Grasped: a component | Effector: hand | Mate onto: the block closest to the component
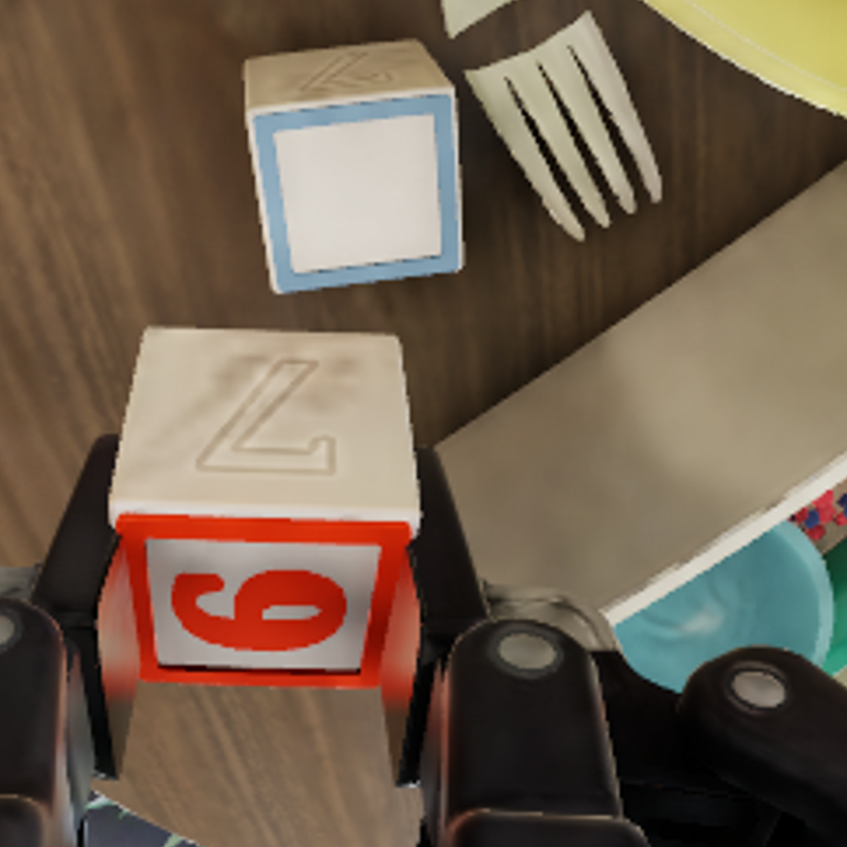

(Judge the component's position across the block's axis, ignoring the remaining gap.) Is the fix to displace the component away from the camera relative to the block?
No
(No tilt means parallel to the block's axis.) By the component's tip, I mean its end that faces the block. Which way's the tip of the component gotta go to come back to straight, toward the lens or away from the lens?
Away
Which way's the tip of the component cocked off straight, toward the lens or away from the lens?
Toward
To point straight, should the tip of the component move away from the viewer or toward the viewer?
away
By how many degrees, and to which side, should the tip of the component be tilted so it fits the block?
5° to the left
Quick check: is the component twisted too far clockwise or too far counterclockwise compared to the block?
clockwise
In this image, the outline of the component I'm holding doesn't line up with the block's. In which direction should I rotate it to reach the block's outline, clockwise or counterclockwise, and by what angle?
Counterclockwise, 9°.
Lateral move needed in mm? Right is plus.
18.0 mm
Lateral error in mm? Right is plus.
-18.0 mm
